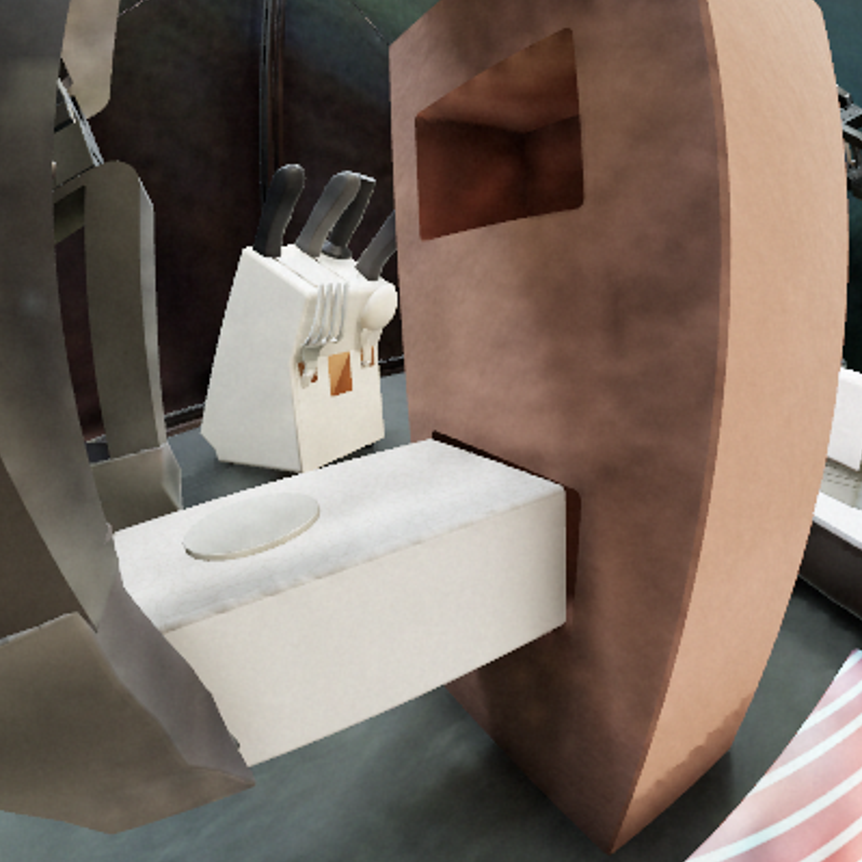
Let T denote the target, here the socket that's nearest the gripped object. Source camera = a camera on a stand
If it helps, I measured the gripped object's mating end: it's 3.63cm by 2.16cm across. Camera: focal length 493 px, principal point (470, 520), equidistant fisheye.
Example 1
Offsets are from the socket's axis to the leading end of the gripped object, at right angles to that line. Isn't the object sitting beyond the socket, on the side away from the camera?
No
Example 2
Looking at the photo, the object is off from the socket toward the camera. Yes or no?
Yes
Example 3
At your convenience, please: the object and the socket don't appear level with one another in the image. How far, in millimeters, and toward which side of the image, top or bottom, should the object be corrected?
Toward the bottom, 0.9 mm
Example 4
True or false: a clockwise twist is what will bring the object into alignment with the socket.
True
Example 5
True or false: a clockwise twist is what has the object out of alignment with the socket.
False
